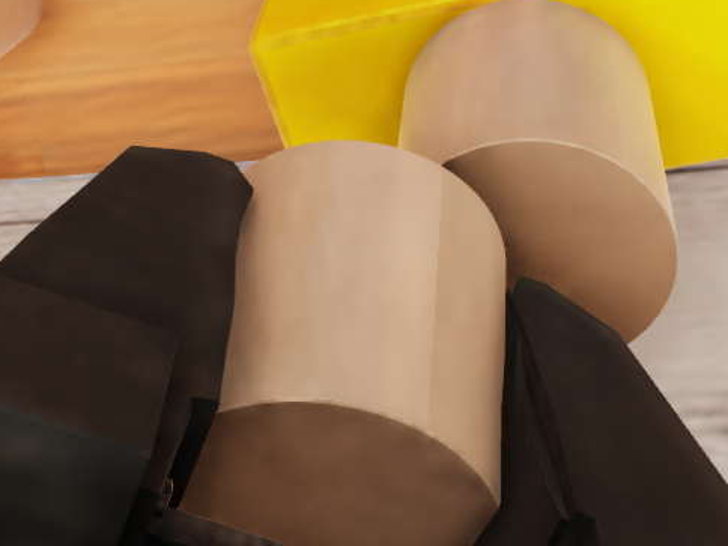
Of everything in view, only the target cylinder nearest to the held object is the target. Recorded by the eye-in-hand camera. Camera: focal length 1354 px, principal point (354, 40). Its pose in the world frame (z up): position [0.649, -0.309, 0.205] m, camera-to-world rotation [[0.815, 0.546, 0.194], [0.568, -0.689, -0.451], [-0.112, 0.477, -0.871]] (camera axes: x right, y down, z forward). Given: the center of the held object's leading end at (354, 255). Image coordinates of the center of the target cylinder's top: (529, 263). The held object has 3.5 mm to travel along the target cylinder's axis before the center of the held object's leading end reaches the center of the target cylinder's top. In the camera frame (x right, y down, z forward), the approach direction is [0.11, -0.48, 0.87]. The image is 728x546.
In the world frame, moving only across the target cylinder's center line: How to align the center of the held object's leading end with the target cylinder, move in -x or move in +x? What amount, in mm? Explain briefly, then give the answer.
Move right ≈ 16.9 mm, along [0.84, 0.54, 0.00]
Move away from the camera ≈ 1.5 mm, along [0.54, -0.84, 0.00]
x: 16.9 × 0.84 + 1.5 × 0.54 = 15.0 mm
Answer: +x, 15.0 mm
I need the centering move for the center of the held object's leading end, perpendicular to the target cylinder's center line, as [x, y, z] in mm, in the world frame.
[15.0, 7.8, 0.0]
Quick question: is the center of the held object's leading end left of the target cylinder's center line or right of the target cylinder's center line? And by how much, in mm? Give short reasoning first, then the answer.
Leading end at (354, 255), target cylinder at (529, 263)
Gap along the axis ≈ 3.5 mm
Pushed straight on, it lands at (358, 233)
Its miss has a component of 173.1 px left
Scale that way ≈ 10.24 px/mm
Offset = 173.1 / 10.24 = 16.9 mm
Answer: Left, 16.9 mm
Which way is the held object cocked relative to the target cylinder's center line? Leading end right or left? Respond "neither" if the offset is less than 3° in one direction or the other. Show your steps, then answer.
Leading end at (354, 255)
30 mm back along its center line: (317, 524)
If it were straight, that would be at (310, 497)
The difference has a component of 7.6 px right
At about 12.92 px/mm, that's 7.6 / 12.92 = 0.6 mm
Its back end leans asin(0.6 / 30) = 1° that way, so its leading end points left
Answer: neither
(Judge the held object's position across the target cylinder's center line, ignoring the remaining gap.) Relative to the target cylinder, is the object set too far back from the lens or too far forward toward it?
Too far forward toward the lens, 1.5 mm.
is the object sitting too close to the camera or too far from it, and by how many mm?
too close to the camera, 1.5 mm
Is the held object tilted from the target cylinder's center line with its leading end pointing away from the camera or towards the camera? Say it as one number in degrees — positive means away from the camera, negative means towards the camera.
-6
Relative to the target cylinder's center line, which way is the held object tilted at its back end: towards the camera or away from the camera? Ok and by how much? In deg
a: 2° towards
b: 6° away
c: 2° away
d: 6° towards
b
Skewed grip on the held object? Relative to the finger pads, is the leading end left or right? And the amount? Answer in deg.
Left, 1°
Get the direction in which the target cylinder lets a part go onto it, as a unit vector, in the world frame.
[0.00, 0.00, -1.00]
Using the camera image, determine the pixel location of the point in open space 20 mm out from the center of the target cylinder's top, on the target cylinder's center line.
(530, 409)
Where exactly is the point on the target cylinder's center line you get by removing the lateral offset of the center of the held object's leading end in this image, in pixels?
(529, 286)
